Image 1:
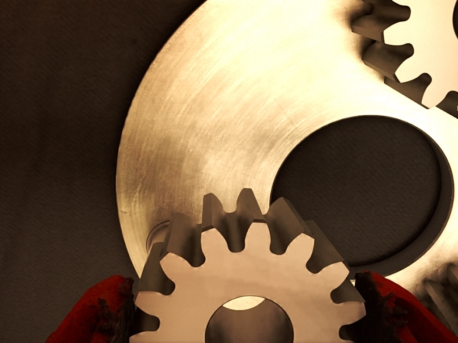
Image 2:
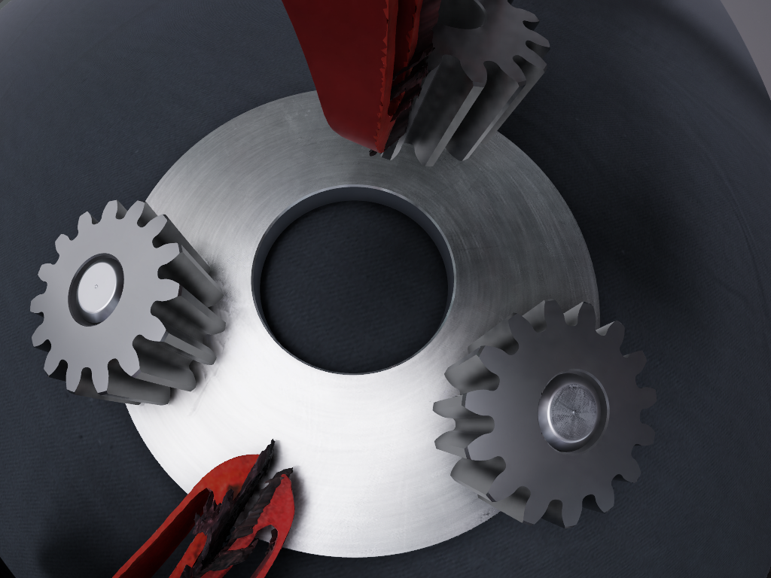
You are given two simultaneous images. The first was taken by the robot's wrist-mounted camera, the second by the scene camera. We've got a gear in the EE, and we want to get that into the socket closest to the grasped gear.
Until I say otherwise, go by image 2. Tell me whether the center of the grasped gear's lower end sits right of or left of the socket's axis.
Right
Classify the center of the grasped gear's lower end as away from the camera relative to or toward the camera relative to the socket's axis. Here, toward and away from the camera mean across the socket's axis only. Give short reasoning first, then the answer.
Image 2: leading end at (410, 89), socket at (353, 269)
Image 1: leading end at (239, 278), socket at (361, 204)
Let g be the gap along the axis, d the offset away from image 2's camera, and s the offset to the right in image 2
s ≈ 9.3 mm
In image 2 it looks 40.8 mm out along the axis: 0.39 g + 0.91 d - 0.12 s = 40.8
In image 1 it looks 1.5 mm out along the axis: 0.48 g - 0.13 d - 0.87 s = 1.5
Solving: g = 29.1 mm, d = 33.6 mm
Answer: Away
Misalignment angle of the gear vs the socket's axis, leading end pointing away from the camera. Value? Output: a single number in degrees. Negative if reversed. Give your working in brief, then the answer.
Leading end at (410, 89)
20 mm back along its center line: (437, 24)
If it were straight, that would be at (421, 15)
The difference has a component of 5.5 px toward the camera
At about 2.28 px/mm, that's 5.5 / 2.28 = 2.4 mm
Its tail end leans asin(2.4 / 20) = 7° that way, so its leading end points away from the camera
Answer: 7
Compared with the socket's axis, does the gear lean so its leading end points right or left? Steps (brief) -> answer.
Leading end at (410, 89)
20 mm back along its center line: (437, 24)
If it were straight, that would be at (421, 15)
The difference has a component of 15.8 px right
At about 5.29 px/mm, that's 15.8 / 5.29 = 3.0 mm
Its tail end leans asin(3.0 / 20) = 9° that way, so its leading end points left
Answer: Left
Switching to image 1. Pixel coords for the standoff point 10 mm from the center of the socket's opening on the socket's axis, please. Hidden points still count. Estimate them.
(370, 220)
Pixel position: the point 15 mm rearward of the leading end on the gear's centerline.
(244, 309)
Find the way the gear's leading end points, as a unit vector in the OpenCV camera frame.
[-0.04, -0.18, 0.98]
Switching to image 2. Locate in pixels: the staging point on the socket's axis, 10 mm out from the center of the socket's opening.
(352, 251)
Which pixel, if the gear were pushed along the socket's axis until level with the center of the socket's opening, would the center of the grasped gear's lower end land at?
(398, 166)
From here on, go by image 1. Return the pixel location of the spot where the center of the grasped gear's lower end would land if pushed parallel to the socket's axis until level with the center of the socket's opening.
(238, 220)
